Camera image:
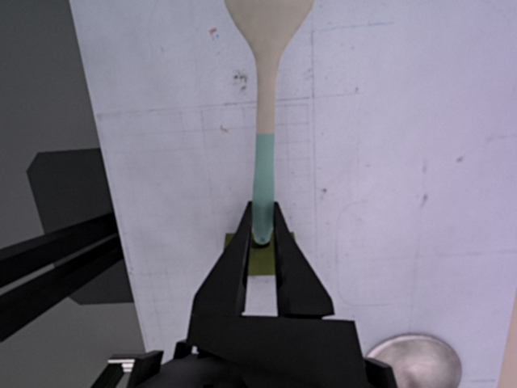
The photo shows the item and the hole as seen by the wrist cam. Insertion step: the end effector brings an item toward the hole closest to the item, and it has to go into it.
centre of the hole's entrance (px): [258, 243]
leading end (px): [262, 243]
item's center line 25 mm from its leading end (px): [262, 225]
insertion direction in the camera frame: [-0.01, 0.81, 0.59]
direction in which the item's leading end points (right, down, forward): [-0.01, 0.79, 0.61]
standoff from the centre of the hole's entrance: 7 mm
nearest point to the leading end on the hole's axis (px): [258, 239]

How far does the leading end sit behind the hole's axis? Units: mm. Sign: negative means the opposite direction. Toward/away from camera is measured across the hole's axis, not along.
-5

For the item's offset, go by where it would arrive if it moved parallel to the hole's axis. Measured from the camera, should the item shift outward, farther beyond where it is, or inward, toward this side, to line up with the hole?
Outward

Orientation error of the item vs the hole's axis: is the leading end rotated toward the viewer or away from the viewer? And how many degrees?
away, 1.4°

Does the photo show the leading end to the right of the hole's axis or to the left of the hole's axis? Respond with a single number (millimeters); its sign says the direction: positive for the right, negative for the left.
3

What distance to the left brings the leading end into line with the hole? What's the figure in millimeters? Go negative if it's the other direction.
3
